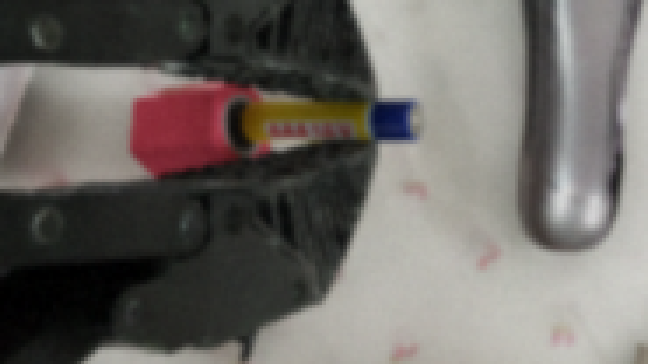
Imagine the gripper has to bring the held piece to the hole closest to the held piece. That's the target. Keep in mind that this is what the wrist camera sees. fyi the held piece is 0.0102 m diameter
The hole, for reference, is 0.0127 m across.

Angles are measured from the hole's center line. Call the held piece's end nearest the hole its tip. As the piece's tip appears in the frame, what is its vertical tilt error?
Tip tilted up
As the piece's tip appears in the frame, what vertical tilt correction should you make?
Tip tilted down
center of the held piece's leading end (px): x=253, y=121
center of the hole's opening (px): x=243, y=125
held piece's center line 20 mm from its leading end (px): x=326, y=121
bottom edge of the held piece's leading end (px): x=254, y=141
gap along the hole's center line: 1.6 mm
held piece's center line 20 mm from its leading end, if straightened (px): x=327, y=111
